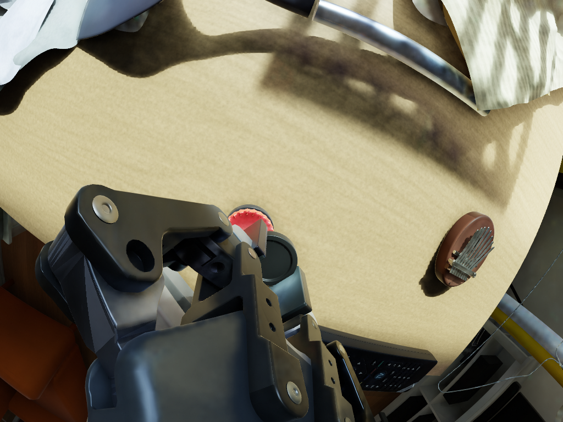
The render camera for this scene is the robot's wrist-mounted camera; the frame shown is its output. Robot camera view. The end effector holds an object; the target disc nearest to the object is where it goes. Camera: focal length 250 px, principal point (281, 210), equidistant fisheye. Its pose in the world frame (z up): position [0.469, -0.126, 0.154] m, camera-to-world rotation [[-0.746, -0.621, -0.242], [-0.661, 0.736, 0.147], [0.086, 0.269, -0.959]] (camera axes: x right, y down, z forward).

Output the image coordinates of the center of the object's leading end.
(269, 256)

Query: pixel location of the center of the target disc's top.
(247, 236)

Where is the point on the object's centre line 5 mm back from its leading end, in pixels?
(268, 260)

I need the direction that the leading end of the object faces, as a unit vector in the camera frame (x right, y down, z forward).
[-0.02, -0.28, 0.96]

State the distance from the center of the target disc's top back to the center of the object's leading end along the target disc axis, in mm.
10.3 mm

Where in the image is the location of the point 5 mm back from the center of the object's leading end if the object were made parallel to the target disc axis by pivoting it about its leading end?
(269, 260)

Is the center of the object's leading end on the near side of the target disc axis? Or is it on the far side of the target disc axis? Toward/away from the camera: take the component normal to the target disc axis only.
Far side

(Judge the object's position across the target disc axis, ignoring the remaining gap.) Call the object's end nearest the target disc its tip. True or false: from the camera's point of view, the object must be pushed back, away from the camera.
False

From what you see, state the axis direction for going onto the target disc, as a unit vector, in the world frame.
[0.00, 0.00, -1.00]

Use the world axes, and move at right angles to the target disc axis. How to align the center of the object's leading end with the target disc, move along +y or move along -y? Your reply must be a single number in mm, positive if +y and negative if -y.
1.7

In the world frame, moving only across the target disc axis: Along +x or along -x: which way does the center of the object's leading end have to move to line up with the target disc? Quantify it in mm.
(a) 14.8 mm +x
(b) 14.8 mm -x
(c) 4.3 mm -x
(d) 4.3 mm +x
a

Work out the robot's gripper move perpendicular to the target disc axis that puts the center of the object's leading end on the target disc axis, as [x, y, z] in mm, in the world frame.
[14.8, 1.7, 0.0]
